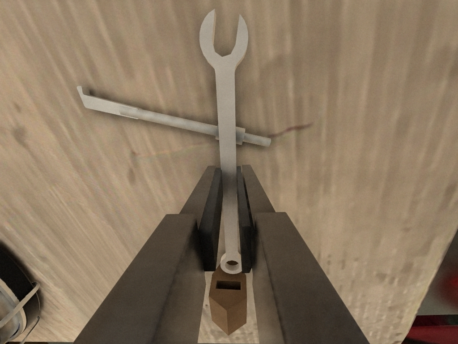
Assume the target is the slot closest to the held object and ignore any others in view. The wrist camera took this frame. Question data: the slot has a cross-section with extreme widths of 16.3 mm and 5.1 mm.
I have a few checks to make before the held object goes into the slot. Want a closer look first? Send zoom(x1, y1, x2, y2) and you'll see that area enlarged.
zoom(170, 180, 300, 310)
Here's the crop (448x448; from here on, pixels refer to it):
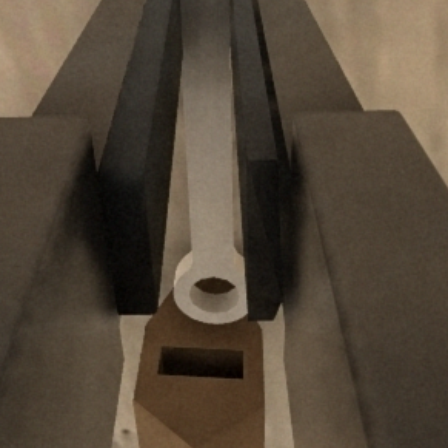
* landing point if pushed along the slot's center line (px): (217, 351)
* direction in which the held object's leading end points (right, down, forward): [0.04, 0.93, 0.36]
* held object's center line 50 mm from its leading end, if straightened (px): (207, 92)
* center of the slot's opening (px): (200, 362)
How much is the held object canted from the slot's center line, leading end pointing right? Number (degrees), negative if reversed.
0
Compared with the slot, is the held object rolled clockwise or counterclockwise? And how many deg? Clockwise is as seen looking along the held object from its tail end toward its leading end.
counterclockwise, 1°
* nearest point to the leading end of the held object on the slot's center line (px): (198, 325)
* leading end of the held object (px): (215, 314)
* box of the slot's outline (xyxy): [157, 346, 243, 379]
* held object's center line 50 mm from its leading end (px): (205, 87)
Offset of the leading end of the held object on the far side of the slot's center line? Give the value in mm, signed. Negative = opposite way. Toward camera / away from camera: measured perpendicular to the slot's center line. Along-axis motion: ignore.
2
